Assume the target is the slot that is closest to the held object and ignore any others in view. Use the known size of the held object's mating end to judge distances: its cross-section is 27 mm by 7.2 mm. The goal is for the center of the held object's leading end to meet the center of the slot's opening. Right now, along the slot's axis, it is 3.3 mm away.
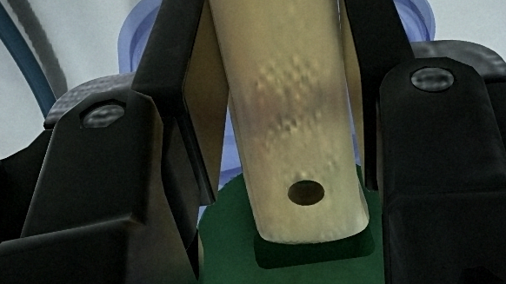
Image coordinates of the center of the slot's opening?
(314, 244)
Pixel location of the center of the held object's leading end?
(316, 235)
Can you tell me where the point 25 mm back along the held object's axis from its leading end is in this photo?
(303, 163)
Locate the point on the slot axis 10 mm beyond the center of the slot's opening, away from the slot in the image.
(318, 221)
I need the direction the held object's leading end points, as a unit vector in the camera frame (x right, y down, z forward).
[0.13, 0.74, 0.66]
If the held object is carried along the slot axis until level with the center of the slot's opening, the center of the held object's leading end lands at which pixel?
(314, 242)
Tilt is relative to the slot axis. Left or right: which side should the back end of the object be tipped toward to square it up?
Right
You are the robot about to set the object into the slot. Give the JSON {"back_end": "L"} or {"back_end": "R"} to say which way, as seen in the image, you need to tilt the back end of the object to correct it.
{"back_end": "R"}
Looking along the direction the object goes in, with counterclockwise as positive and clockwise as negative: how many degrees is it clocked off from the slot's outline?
-8°
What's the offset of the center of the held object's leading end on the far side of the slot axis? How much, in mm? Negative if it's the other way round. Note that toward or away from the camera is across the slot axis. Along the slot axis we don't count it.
0.6
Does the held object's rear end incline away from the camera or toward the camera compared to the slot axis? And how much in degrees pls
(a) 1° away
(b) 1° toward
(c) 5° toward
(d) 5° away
d
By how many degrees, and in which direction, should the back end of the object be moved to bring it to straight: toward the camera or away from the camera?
5°, toward the camera
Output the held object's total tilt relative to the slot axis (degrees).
13
